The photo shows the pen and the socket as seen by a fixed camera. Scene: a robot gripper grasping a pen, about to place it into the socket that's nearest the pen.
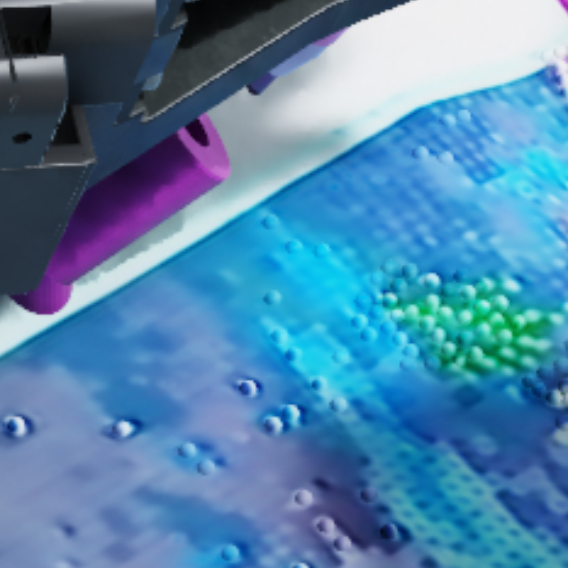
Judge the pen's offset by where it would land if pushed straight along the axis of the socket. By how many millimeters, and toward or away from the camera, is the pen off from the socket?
9.5 mm toward the camera.
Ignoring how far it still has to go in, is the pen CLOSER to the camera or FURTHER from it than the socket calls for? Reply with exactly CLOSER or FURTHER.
CLOSER
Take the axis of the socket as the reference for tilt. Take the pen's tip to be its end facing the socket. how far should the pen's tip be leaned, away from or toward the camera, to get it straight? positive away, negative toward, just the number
-29°
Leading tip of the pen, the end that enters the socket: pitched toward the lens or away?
Away
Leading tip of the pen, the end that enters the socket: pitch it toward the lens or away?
Toward the lens
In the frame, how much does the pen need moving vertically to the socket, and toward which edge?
1.6 mm, toward the top edge
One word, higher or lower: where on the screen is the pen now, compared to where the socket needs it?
lower
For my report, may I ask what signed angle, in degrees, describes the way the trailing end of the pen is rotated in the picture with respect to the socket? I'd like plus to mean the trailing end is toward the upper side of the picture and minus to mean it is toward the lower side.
+9°
